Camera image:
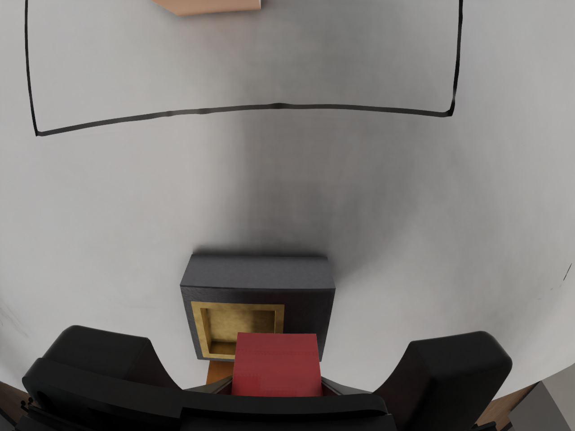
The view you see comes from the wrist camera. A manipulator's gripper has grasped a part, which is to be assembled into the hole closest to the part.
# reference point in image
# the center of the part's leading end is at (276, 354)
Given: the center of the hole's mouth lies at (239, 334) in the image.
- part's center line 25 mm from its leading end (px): (276, 393)
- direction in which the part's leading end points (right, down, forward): [-0.03, -0.50, 0.86]
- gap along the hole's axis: 0.0152 m
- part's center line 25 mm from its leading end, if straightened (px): (277, 392)
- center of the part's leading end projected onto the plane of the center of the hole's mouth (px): (275, 334)
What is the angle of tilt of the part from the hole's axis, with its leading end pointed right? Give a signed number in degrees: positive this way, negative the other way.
1
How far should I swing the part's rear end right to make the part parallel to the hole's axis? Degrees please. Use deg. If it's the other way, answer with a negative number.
1
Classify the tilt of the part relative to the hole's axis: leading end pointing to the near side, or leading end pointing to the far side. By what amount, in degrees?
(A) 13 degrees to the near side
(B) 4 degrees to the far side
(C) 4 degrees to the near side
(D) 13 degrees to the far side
C
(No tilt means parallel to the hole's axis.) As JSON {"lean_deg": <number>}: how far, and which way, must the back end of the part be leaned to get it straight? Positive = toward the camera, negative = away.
{"lean_deg": 4}
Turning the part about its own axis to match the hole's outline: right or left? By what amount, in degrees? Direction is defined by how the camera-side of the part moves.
0 degrees
